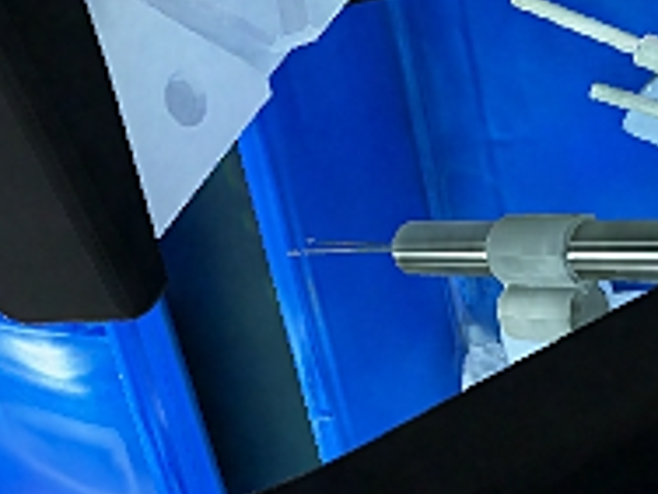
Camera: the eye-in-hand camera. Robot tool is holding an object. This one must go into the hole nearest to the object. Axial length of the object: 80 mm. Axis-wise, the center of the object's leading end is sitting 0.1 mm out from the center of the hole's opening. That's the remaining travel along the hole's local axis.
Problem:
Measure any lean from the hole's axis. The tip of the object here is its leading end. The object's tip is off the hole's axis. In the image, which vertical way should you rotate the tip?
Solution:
Down

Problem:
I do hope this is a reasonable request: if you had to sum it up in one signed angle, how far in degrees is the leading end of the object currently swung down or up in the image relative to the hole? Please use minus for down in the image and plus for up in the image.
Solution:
+4°

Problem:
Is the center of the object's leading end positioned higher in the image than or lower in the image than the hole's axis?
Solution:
lower

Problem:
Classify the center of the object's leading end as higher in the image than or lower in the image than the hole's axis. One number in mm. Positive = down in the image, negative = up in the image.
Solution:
10.9

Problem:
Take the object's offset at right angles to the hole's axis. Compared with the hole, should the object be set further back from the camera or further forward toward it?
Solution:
Further forward

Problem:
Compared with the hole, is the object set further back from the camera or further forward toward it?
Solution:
Further back

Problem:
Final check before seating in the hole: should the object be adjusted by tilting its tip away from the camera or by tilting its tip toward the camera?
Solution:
It should be adjusted by tilting its tip 7° toward the camera.

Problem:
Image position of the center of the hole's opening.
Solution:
(183, 98)

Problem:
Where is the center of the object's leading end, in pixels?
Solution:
(298, 247)

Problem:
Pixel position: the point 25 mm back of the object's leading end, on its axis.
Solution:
(585, 251)

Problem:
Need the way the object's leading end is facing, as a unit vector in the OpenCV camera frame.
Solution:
[-0.61, -0.06, 0.79]

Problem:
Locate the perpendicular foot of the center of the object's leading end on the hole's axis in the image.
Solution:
(185, 98)

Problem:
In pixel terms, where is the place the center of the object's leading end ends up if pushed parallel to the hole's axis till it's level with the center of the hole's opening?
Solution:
(296, 247)
